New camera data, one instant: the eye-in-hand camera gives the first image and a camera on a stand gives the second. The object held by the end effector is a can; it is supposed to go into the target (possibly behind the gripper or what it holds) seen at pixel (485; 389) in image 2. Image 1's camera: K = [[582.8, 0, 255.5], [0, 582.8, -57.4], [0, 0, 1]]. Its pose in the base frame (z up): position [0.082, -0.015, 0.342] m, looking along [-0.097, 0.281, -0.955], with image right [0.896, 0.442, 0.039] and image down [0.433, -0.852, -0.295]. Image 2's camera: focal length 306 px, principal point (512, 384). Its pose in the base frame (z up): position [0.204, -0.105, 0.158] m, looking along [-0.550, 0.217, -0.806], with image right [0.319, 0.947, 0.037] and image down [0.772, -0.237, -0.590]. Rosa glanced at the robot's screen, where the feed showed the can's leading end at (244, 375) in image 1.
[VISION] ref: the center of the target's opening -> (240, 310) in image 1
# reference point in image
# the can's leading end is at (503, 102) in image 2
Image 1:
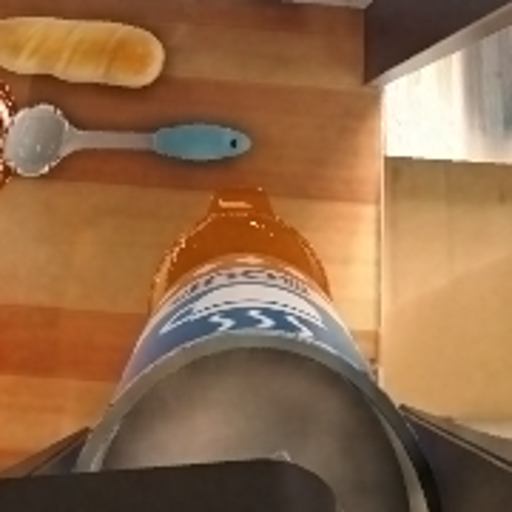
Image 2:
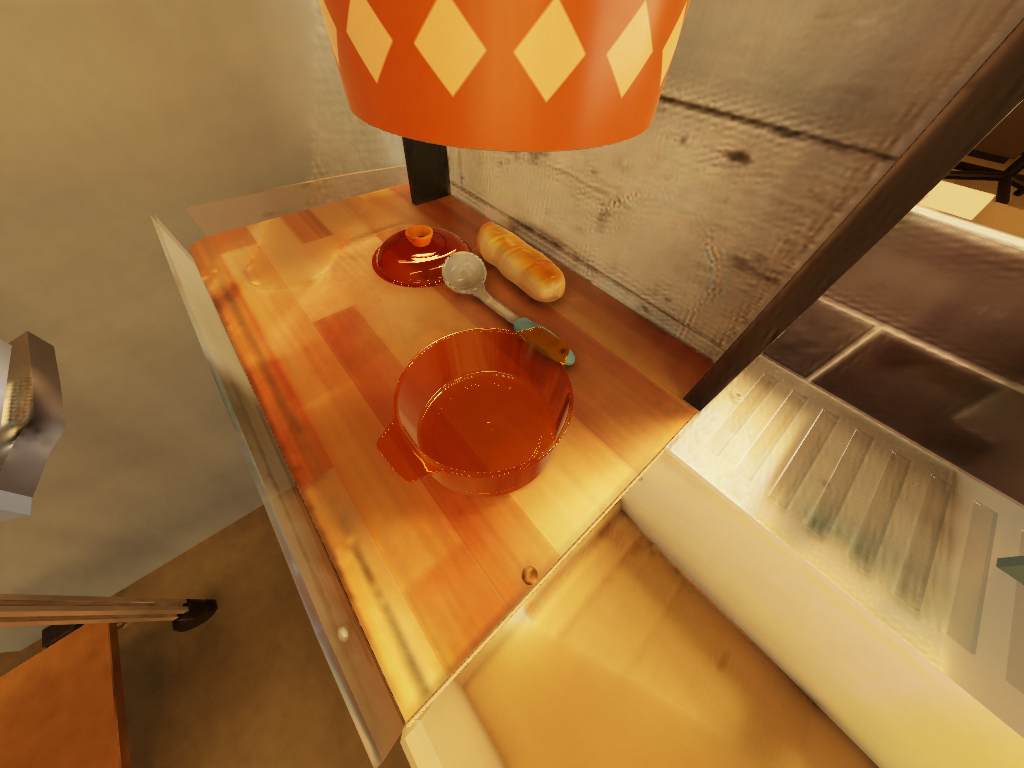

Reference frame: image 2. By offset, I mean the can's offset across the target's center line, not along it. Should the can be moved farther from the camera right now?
No

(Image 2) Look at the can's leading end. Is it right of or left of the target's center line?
Right

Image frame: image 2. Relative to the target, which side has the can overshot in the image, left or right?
Right

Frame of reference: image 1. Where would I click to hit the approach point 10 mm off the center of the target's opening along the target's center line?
(240, 317)

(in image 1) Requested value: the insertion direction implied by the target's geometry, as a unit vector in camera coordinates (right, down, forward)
[-0.04, 0.29, 0.95]

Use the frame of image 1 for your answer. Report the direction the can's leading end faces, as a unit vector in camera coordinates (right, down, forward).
[-0.04, 0.31, 0.95]

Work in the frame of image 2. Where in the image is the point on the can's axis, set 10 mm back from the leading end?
(504, 34)

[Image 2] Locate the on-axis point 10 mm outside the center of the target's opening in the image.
(484, 376)

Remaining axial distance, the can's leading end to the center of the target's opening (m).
0.1012 m

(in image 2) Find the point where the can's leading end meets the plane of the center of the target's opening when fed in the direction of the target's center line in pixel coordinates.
(500, 376)

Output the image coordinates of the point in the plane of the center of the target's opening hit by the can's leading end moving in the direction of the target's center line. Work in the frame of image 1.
(239, 284)
